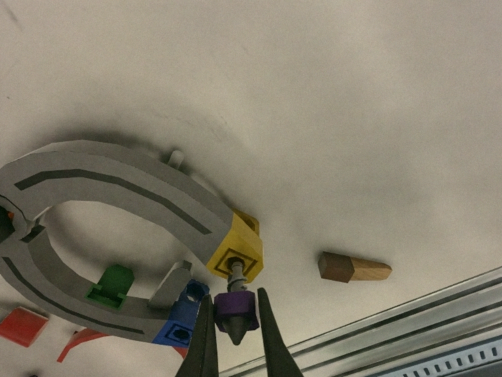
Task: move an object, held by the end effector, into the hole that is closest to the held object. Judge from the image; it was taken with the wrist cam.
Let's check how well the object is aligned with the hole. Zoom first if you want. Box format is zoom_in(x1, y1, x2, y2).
zoom_in(180, 230, 280, 330)
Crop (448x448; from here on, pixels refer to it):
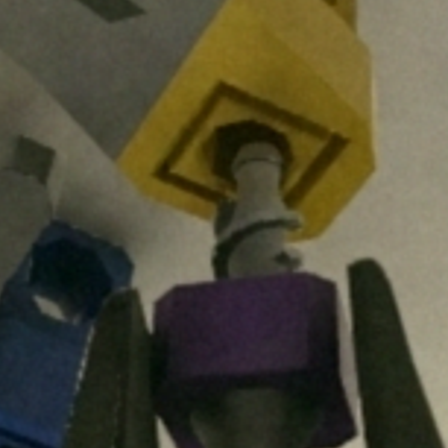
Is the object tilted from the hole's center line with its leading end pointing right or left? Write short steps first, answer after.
Leading end at (258, 152)
30 mm back along its center line: (256, 380)
If it were straight, that would be at (238, 352)
The difference has a component of 20.7 px right
At about 9.0 px/mm, that's 20.7 / 9.0 = 2.3 mm
Its back end leans asin(2.3 / 30) = 4° that way, so its leading end points left
So: left
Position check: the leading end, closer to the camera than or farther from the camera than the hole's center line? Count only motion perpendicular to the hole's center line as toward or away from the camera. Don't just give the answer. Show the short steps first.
Leading end at (258, 152), hole at (247, 158)
Gap along the axis ≈ 2.3 mm
Pushed straight in, it lands at (259, 139)
Its miss has a component of 20.2 px closer to the camera
Scale that way ≈ 5.48 px/mm
Offset = 20.2 / 5.48 = 3.7 mm
So: closer
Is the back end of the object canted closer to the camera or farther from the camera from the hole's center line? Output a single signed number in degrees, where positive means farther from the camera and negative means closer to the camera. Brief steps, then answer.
If it were straight, the object would be seen about 45° from end-on
It's seen about 55° from end-on
Its back end leans 55 - 45 = 10° farther from the camera, so its leading end points closer to the camera
So: +10
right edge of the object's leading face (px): (282, 152)
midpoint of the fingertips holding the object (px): (248, 358)
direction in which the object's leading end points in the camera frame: [-0.03, -0.64, 0.77]
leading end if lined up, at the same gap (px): (245, 171)
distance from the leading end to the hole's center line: 3.9 mm
